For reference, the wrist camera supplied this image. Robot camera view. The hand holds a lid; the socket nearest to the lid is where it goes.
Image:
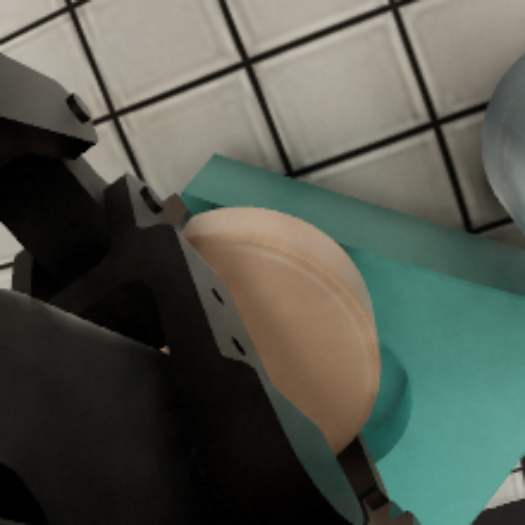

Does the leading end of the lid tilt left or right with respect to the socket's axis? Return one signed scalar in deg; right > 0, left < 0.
-0.4
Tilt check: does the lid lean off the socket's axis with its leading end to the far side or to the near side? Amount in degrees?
7.0 degrees to the far side
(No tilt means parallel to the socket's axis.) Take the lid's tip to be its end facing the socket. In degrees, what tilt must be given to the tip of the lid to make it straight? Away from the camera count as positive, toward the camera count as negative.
-7.0°
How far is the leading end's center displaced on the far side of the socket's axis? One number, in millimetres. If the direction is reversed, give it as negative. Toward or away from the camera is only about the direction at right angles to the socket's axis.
-30.4
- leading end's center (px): (246, 327)
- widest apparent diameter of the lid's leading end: 249 px
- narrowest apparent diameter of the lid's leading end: 220 px
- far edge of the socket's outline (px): (274, 481)
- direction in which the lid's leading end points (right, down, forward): [0.15, -0.08, 0.99]
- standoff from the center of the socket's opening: 8.8 mm
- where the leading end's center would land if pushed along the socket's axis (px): (252, 310)
